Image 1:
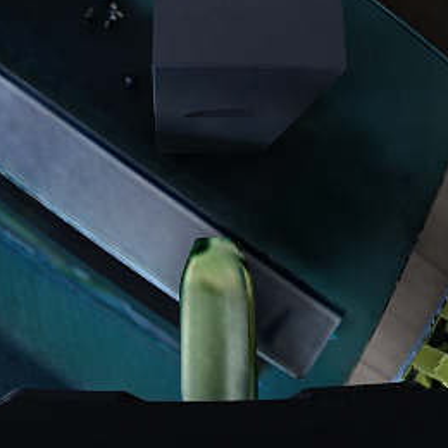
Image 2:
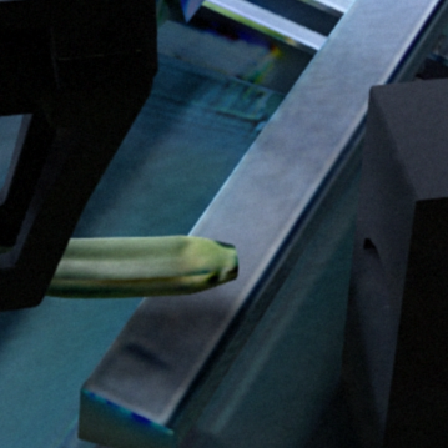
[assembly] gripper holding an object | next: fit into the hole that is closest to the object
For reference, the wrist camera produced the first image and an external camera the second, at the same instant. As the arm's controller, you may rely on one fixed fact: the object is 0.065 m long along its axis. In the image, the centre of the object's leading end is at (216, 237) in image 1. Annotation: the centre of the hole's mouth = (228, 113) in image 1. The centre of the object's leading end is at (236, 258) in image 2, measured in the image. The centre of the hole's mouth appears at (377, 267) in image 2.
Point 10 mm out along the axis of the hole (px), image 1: (229, 148)
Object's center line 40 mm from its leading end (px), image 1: (218, 391)
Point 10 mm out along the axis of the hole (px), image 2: (337, 272)
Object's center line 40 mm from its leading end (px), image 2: (70, 265)
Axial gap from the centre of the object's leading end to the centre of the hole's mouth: 34 mm
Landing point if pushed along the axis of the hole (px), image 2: (374, 241)
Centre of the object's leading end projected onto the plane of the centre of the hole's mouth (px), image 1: (214, 108)
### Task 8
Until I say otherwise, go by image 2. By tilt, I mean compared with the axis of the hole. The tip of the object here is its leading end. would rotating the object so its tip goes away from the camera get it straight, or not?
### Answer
no
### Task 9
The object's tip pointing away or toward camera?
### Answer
away
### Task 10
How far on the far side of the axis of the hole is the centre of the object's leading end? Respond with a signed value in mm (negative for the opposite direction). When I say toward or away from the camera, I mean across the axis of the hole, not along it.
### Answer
0
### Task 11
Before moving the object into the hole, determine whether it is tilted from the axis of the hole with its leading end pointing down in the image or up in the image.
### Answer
Down
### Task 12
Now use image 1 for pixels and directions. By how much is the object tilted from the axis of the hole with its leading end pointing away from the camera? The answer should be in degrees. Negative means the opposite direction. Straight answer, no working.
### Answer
+4.7
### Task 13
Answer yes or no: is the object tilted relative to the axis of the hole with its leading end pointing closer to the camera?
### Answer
No
